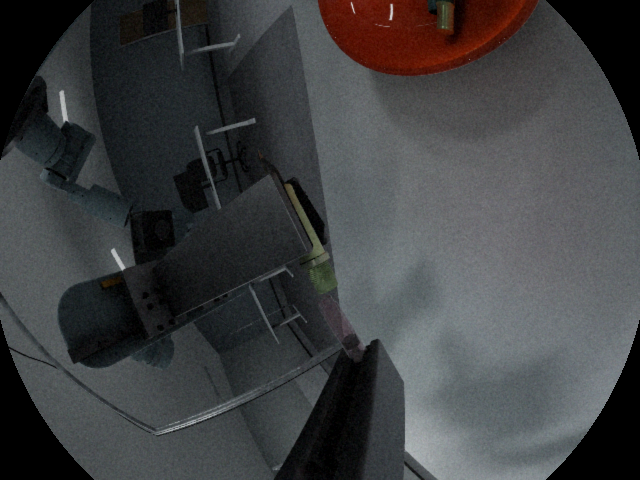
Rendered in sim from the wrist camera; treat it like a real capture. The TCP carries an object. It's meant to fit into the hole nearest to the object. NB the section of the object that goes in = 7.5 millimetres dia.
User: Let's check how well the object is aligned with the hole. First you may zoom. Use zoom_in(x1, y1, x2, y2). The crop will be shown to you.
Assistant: zoom_in(270, 260, 400, 390)
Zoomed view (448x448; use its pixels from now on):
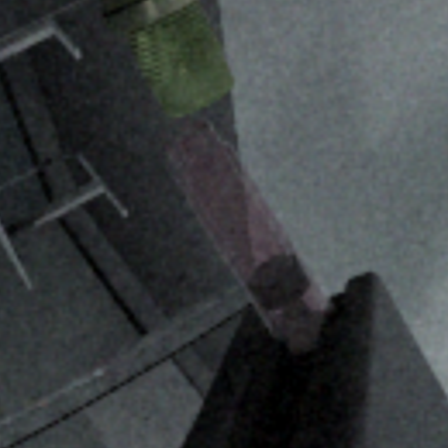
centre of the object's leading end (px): (185, 133)
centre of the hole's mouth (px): (201, 100)
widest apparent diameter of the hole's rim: 67 px
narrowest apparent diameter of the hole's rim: 13 px
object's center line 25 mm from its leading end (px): (292, 304)
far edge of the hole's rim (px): (198, 94)
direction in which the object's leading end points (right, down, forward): [-0.50, -0.86, -0.05]
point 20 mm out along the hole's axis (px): (278, 253)
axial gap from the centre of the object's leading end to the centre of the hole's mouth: 2.6 mm
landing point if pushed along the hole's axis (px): (175, 112)

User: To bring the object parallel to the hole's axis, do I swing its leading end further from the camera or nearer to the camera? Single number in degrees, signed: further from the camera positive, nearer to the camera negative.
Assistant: 3

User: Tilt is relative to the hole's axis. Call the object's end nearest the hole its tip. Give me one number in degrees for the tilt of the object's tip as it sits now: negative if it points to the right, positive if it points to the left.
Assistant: +4°

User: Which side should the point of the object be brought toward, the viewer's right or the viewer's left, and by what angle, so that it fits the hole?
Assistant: The viewer's right, 4°

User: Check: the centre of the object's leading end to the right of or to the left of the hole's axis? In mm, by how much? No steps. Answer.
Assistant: left, 3.1 mm
